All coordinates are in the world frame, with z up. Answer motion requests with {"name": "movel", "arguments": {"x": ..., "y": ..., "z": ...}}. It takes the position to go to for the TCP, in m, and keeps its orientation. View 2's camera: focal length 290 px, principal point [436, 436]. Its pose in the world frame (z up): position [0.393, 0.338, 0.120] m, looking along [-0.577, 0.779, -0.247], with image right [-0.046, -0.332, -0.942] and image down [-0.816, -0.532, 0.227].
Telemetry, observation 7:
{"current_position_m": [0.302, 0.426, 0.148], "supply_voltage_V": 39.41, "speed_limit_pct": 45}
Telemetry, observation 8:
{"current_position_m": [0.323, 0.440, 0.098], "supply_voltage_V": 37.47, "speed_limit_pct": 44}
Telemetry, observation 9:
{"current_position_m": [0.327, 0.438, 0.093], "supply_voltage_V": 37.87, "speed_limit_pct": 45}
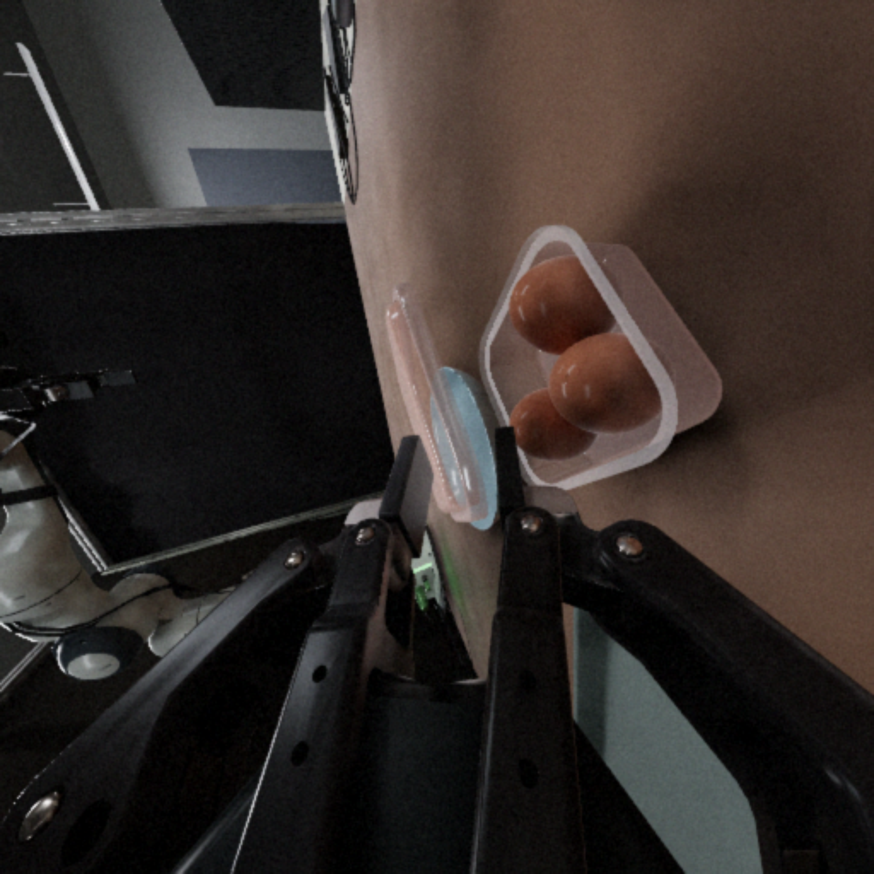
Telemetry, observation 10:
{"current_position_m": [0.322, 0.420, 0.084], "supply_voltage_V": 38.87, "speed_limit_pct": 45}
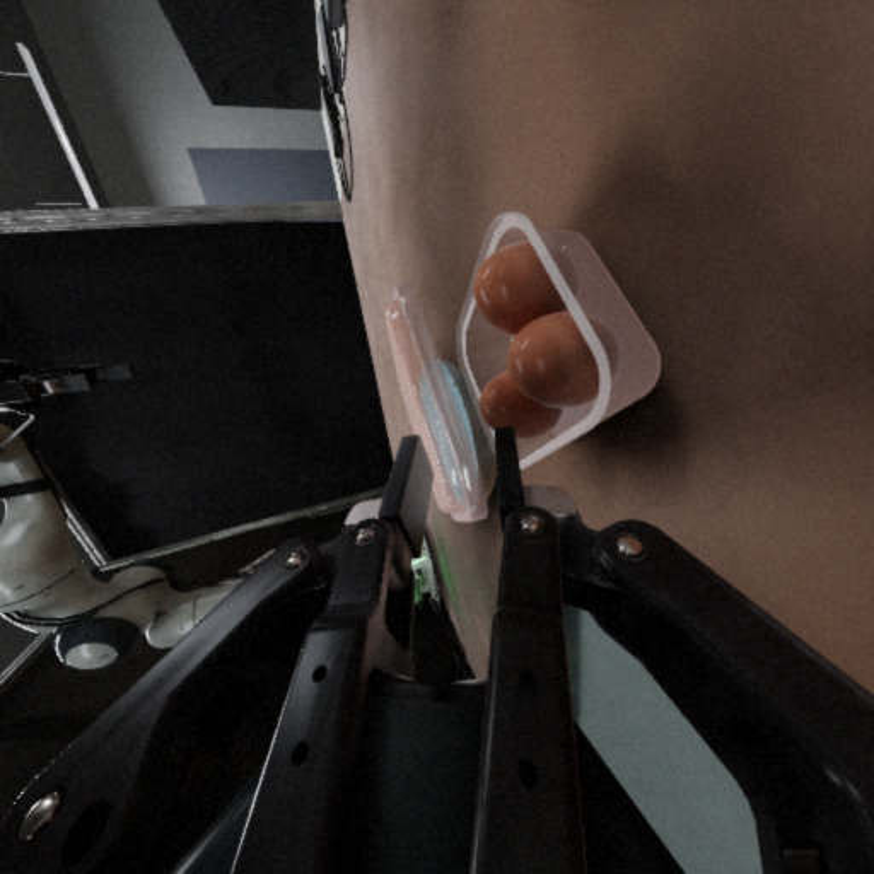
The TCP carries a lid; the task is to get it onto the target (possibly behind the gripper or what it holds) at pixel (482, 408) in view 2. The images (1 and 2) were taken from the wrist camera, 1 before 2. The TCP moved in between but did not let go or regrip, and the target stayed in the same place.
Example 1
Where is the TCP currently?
[0.322, 0.420, 0.084]
